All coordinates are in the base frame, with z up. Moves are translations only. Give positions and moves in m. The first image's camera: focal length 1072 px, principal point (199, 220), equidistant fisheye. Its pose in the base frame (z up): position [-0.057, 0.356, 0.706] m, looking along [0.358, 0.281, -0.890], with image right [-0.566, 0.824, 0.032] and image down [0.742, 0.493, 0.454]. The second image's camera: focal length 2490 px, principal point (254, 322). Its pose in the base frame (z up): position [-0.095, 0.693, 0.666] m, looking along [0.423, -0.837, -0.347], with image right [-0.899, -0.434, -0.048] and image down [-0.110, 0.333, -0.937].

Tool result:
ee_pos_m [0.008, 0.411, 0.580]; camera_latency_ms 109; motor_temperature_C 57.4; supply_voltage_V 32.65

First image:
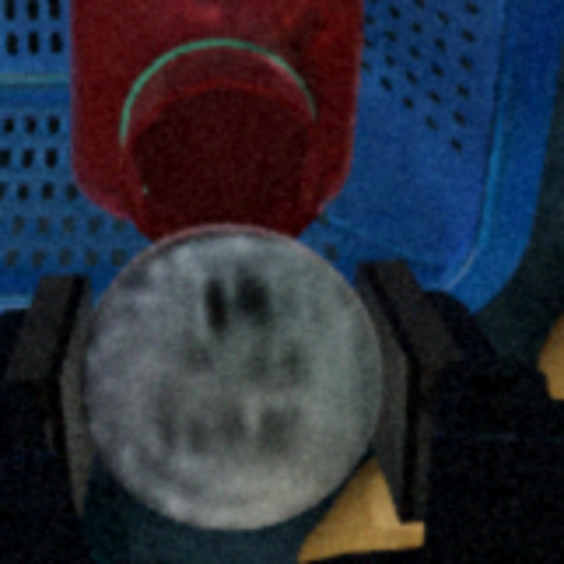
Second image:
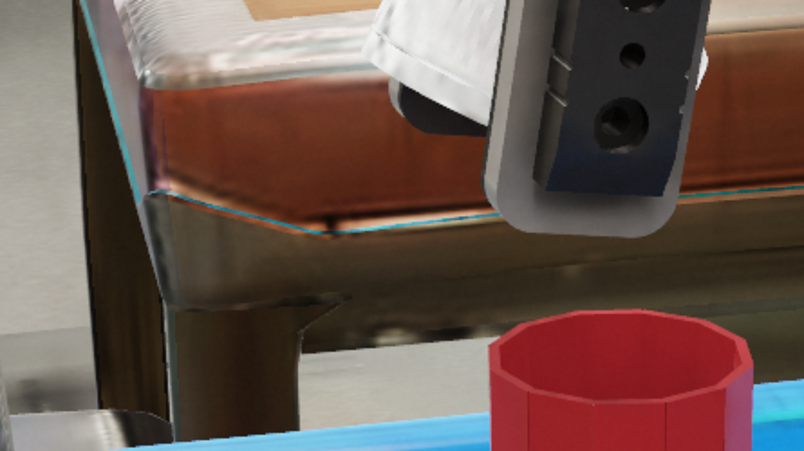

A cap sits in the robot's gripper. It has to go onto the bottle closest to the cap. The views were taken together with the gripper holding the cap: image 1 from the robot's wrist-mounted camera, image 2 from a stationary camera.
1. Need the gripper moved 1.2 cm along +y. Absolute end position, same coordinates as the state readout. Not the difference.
[0.008, 0.423, 0.580]

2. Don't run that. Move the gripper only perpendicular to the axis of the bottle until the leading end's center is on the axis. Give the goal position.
[-0.004, 0.404, 0.580]

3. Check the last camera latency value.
109 ms
